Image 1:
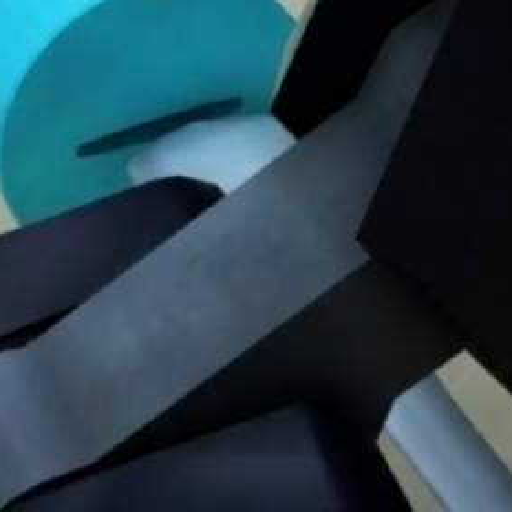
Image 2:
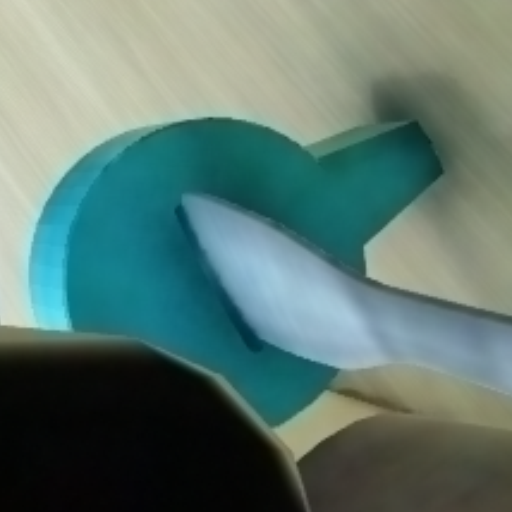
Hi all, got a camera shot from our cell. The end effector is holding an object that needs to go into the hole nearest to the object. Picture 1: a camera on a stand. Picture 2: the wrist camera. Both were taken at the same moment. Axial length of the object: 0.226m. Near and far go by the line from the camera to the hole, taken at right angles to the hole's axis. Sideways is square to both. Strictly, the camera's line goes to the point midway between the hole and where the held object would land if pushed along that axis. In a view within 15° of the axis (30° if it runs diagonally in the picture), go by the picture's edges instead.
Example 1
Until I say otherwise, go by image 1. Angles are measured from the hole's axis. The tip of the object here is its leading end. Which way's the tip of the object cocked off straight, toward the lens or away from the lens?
Away
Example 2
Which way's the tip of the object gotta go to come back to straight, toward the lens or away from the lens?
Toward
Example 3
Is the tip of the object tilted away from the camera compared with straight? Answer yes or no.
yes
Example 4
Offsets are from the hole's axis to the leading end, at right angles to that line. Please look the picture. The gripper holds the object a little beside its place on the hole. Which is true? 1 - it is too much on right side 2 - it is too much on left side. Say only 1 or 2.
1
